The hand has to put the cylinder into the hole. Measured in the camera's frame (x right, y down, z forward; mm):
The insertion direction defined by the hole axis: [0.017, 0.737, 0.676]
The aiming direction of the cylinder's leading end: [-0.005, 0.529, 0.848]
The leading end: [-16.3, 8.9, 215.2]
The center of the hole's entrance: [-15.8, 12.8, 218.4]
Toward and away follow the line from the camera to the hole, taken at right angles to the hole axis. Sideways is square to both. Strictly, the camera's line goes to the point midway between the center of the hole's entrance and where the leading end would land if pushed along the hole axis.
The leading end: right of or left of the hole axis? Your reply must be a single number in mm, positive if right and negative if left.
0
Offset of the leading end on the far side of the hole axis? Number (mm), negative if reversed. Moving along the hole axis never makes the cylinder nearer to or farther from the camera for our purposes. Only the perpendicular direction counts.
0
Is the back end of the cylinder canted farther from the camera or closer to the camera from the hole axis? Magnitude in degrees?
16° closer
